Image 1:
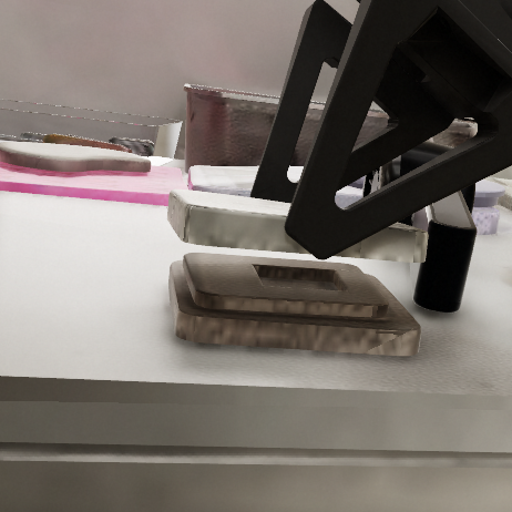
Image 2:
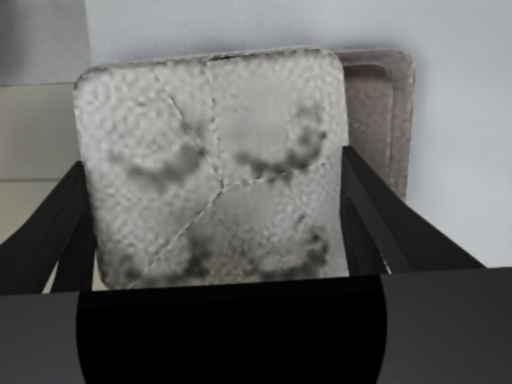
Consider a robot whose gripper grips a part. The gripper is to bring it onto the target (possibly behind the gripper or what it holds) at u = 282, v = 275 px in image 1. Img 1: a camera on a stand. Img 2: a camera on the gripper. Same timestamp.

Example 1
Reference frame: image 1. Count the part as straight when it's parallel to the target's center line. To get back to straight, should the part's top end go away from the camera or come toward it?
Toward

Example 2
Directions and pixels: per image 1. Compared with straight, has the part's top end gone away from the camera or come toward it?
Away

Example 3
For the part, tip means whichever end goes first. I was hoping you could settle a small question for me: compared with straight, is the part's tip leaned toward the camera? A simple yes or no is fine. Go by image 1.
Yes

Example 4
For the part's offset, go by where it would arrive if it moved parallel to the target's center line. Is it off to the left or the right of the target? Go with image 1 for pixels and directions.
right

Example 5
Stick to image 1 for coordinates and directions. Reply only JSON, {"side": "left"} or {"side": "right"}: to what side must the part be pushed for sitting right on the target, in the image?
{"side": "left"}

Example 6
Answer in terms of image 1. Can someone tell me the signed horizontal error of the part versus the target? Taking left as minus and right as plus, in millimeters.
+3.0 mm

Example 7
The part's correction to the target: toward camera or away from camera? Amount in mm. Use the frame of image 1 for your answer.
Away from camera, 25.9 mm.
